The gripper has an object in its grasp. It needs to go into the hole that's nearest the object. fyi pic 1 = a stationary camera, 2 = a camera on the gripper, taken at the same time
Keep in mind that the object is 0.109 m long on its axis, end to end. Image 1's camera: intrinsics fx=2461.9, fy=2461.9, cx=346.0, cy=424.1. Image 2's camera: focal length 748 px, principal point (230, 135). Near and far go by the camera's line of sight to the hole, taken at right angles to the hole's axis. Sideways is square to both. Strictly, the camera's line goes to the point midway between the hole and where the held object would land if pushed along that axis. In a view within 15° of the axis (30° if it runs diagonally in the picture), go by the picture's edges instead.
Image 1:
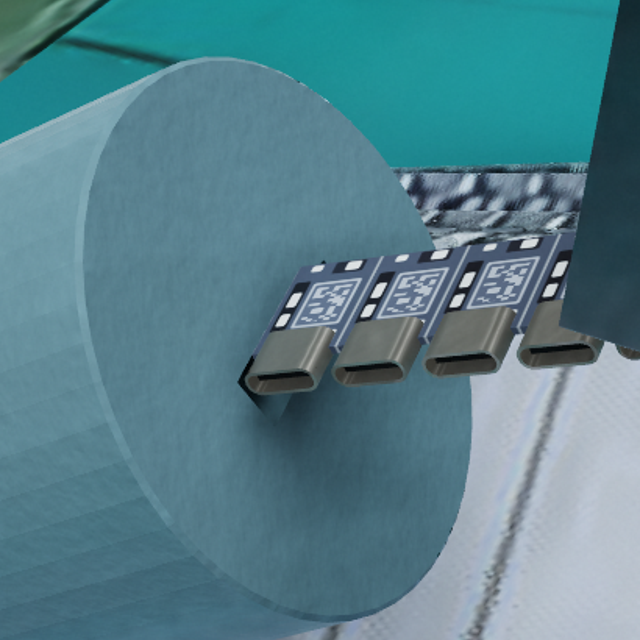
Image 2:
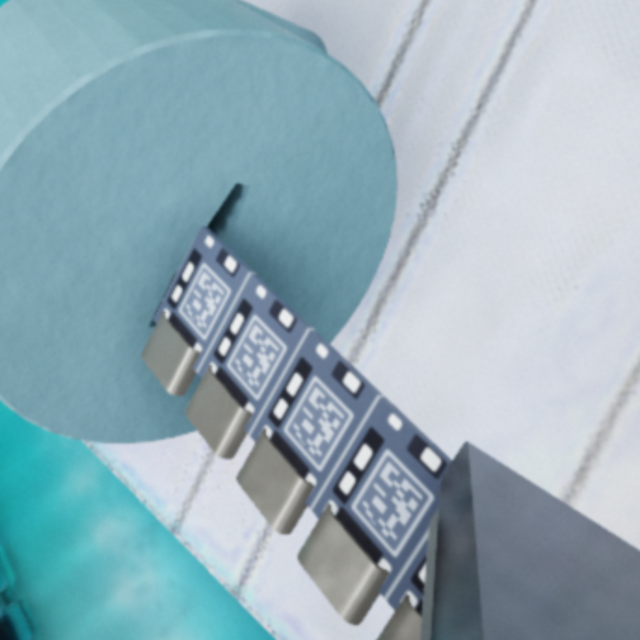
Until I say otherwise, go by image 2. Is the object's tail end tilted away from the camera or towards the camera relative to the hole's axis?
away

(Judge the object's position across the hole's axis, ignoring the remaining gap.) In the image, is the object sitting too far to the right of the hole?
No

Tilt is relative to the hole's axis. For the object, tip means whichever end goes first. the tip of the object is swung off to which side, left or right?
left

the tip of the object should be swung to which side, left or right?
right
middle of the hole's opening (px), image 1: (293, 334)
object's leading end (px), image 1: (270, 326)
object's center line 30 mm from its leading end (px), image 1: (513, 297)
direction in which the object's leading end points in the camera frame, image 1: [-0.85, 0.08, 0.51]
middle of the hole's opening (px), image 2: (205, 258)
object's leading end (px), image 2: (171, 287)
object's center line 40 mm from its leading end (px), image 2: (390, 523)
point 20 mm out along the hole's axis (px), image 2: (274, 349)
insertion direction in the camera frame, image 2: [-0.43, -0.39, 0.81]
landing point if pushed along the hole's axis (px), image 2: (166, 279)
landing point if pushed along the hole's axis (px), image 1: (257, 331)

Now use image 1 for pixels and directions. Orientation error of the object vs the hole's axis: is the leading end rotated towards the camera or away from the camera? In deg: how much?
towards, 6°

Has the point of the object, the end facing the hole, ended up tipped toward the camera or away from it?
Toward the camera
